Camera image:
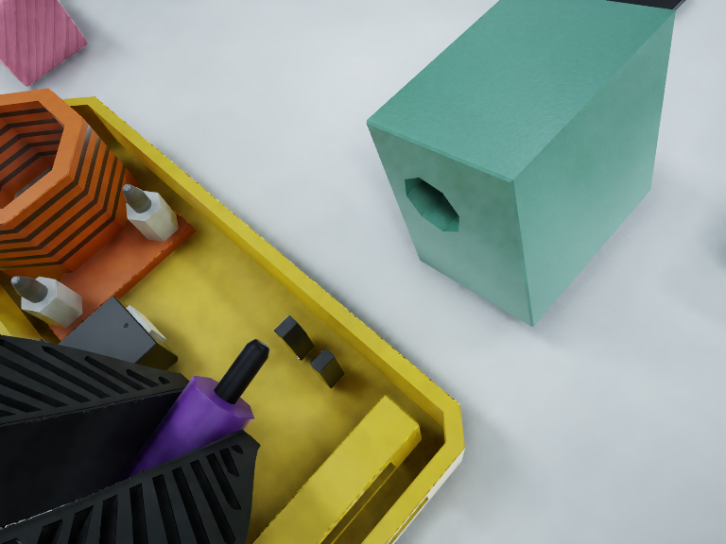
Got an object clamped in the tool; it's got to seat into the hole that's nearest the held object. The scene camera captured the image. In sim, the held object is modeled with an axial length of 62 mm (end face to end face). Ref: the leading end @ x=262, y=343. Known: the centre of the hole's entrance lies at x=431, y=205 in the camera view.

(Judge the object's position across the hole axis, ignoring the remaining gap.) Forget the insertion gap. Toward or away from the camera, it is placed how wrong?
Too far away from the camera
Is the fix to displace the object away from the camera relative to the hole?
No
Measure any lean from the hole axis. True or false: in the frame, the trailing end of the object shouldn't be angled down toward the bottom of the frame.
True
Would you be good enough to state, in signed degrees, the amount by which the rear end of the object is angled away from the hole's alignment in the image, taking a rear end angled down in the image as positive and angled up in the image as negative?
+9.7°
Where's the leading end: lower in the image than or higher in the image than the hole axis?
Higher
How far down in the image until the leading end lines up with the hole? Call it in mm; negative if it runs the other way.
5.1
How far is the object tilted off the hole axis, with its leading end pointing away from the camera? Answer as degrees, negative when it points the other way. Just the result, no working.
-10.6
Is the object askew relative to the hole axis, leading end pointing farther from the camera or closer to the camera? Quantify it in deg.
10.6° closer
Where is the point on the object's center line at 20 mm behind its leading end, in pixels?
x=212, y=414
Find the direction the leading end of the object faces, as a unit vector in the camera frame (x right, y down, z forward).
[0.58, -0.81, 0.05]
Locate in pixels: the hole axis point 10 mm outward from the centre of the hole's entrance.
x=405, y=231
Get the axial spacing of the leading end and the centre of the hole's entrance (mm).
53.7
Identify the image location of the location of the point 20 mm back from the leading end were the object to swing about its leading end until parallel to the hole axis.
x=197, y=407
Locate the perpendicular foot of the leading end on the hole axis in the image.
x=278, y=358
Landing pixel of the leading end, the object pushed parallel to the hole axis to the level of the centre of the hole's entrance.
x=415, y=193
